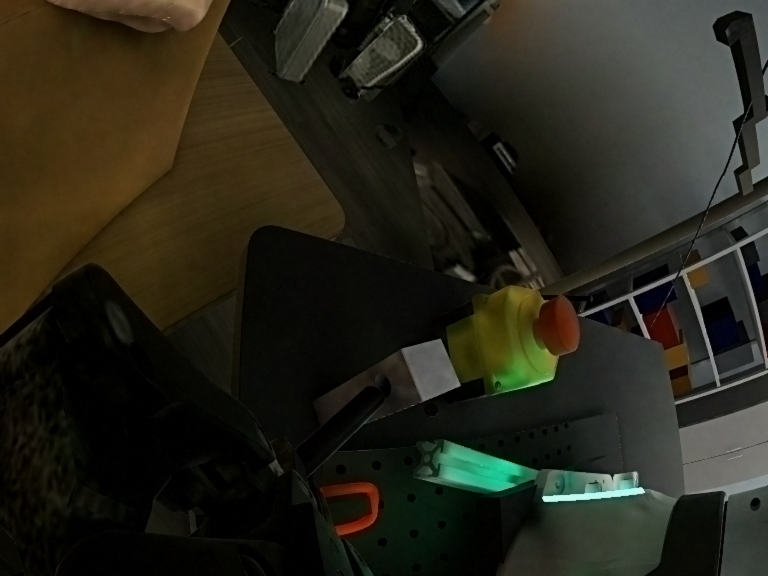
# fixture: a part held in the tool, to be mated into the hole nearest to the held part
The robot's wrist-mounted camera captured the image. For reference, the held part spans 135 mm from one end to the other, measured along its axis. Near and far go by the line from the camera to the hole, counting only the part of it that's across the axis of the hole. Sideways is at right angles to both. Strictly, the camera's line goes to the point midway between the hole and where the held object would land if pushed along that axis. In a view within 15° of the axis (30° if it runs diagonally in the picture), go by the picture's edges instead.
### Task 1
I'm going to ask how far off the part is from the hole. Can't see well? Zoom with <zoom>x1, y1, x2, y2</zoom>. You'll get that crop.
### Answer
<zoom>310, 330, 430, 450</zoom>
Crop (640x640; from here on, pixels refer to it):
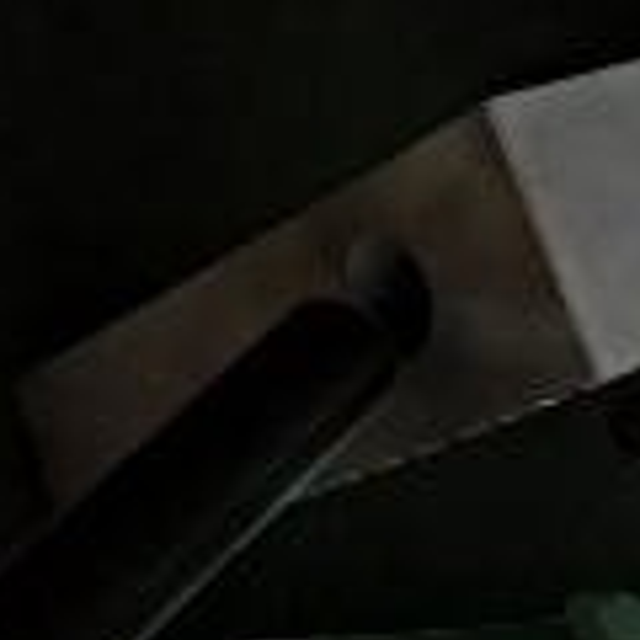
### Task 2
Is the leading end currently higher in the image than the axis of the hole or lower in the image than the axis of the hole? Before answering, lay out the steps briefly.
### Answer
Leading end at [353, 341], hole at [387, 299]
Gap along the axis ≈ 5.1 mm
Pushed straight in, it lands at [398, 326]
Its miss has a component of 29.2 px toward the bottom of the picture
Scale that way ≈ 11.64 px/mm
Offset = 29.2 / 11.64 = 2.5 mm
Final answer: Lower
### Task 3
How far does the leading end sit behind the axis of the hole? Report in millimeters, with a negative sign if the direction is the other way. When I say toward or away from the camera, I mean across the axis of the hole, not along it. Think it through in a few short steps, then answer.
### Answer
Leading end at [353, 341], hole at [387, 299]
Gap along the axis ≈ 5.1 mm
Pushed straight in, it lands at [398, 326]
Its miss has a component of 1.9 px toward the viewer
Scale that way ≈ 7.19 px/mm
Offset = 1.9 / 7.19 = 0.3 mm
Final answer: -0.3
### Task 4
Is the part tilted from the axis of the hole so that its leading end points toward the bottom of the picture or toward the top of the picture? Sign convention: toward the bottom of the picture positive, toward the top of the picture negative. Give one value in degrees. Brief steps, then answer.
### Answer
Leading end at [353, 341]
30 mm back along its center line: [122, 559]
If it were straight, that would be at [45, 435]
The difference has a component of 139.9 px toward the bottom of the picture
At about 13.25 px/mm, that's 139.9 / 13.25 = 10.6 mm
Its back end leans asin(10.6 / 30) = 21° that way, so its leading end points toward the top of the picture
Final answer: -21
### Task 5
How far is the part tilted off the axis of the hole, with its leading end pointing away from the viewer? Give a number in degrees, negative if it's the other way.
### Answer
+4
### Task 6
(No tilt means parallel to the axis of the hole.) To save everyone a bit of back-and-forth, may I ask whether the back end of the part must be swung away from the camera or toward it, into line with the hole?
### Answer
Away
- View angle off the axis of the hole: 52°
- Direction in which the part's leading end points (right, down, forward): [0.56, -0.36, 0.75]
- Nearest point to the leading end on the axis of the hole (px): [342, 313]
